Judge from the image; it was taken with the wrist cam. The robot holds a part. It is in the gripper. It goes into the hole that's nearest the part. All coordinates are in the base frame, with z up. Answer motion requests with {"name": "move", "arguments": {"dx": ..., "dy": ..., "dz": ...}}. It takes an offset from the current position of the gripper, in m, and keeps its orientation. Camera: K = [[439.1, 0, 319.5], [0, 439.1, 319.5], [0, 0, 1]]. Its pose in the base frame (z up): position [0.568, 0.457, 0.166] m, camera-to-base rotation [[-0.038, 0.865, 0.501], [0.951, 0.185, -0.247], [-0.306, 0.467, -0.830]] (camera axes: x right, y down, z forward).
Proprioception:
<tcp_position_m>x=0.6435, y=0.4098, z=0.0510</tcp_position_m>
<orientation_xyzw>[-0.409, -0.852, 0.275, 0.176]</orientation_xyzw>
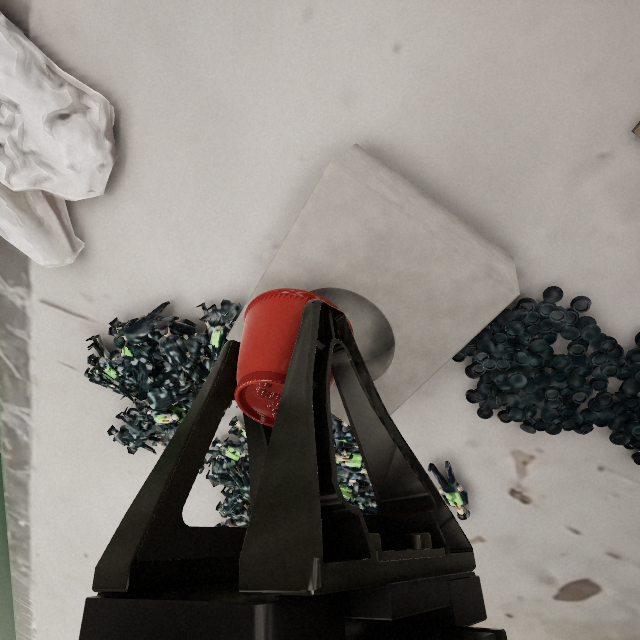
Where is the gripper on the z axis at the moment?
0.0510
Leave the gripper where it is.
{"name": "move", "arguments": {"dx": 0.0000, "dy": 0.0000, "dz": 0.0000}}
